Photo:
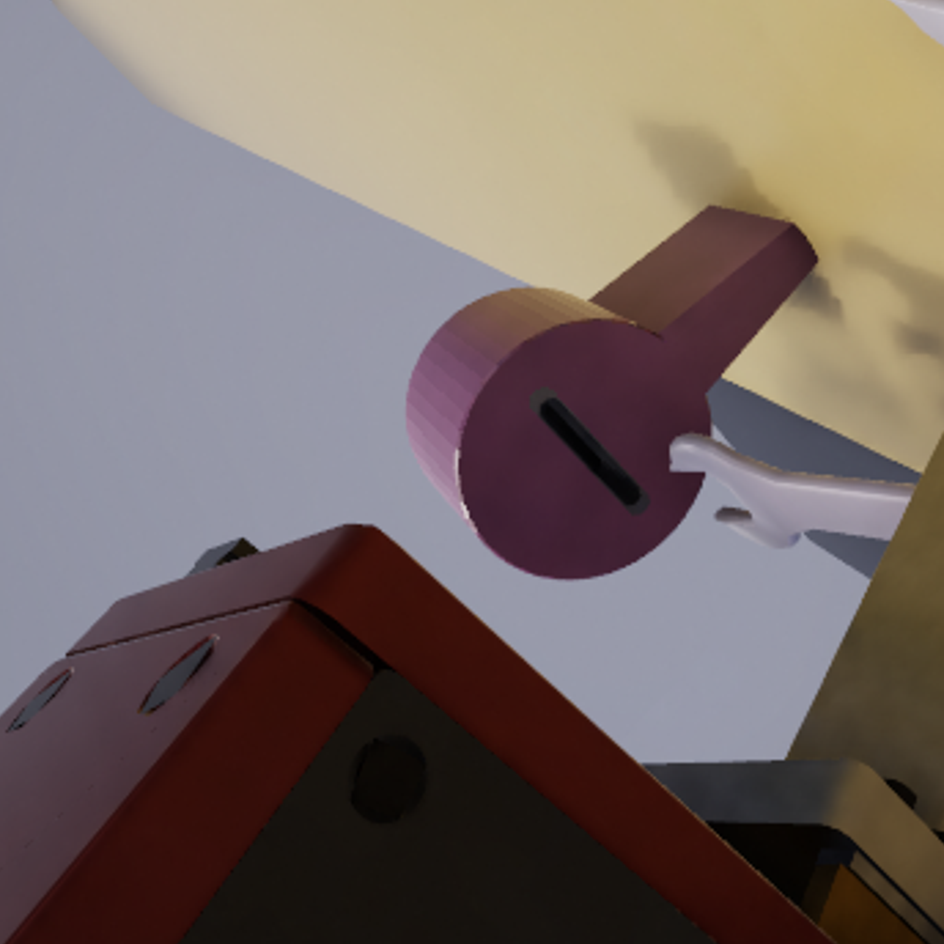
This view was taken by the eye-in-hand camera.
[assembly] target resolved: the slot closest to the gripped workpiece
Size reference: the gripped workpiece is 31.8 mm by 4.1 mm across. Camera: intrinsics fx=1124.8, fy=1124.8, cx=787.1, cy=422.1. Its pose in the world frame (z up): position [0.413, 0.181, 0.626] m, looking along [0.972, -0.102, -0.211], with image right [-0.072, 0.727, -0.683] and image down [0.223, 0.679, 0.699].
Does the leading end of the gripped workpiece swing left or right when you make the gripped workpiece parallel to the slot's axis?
right
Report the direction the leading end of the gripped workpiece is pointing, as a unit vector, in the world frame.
[0.84, -0.51, 0.20]
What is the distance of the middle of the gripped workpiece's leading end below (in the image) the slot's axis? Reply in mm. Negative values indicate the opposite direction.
6.0
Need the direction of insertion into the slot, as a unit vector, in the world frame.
[0.77, -0.63, 0.00]
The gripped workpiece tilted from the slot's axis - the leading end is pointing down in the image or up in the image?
down
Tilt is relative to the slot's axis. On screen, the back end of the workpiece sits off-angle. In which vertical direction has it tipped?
Up
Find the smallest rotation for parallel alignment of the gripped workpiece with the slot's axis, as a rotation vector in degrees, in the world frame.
[7, 9, -8]
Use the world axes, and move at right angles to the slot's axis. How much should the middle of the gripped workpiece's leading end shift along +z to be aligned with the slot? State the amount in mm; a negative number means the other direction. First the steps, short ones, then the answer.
Move right ≈ -16.5 mm, along [0.38, 0.47, -0.80]
Move down in the image ≈ -6.0 mm, along [0.51, 0.62, 0.60]
z: -16.5 × -0.8 + -6.0 × 0.6 = 9.6 mm
So: 9.6
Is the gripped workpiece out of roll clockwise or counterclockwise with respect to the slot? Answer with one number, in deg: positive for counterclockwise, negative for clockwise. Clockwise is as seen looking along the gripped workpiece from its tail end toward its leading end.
-1
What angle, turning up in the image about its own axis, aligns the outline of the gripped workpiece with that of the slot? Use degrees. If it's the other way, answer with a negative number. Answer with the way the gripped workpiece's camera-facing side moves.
-1
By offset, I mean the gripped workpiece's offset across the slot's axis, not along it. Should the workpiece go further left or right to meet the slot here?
left
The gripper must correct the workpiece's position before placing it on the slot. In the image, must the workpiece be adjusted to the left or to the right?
To the left
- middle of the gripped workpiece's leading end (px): [695, 487]
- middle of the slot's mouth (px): [592, 453]
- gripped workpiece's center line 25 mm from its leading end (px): [759, 496]
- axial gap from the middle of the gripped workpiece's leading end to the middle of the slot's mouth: 15.4 mm
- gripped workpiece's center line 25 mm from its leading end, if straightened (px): [753, 527]
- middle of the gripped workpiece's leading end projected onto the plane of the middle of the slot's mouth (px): [663, 466]
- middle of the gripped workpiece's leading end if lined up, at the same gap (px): [621, 475]
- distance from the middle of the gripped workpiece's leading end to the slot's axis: 17.6 mm
